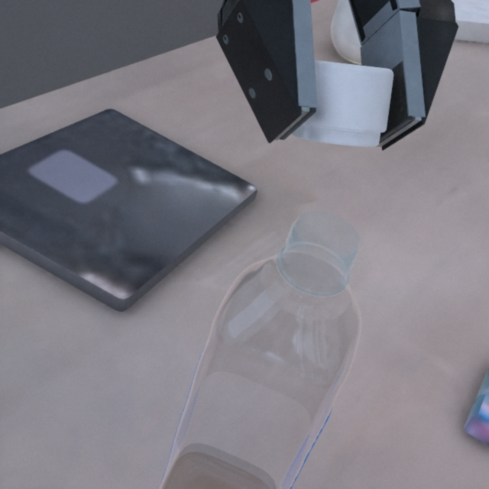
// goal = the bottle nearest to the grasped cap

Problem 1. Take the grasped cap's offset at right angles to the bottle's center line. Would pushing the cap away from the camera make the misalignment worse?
No

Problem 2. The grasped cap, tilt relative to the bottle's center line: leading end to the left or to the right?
Right

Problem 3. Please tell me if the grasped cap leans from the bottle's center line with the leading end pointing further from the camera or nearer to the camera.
Nearer

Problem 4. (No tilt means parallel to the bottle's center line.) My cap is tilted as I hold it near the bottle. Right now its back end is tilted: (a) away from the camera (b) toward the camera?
a

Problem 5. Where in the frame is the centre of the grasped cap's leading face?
x=334, y=139

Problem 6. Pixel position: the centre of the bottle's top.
x=326, y=237

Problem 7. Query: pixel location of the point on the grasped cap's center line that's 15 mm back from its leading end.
x=341, y=93

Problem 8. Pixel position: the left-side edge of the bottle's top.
x=292, y=223

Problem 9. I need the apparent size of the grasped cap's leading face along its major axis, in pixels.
88 px

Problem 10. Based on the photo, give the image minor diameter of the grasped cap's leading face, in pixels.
9 px

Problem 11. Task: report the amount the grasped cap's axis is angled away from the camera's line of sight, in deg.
84.2°

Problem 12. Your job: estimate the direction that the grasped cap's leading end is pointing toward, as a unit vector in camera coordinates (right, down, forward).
[-0.11, 0.96, 0.25]

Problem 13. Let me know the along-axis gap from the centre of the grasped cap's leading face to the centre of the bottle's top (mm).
41.5 mm

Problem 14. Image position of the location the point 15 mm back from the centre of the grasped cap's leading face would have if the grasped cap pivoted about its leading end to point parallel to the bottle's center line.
x=349, y=100

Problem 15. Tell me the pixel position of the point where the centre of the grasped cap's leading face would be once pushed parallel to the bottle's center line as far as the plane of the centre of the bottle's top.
x=298, y=232
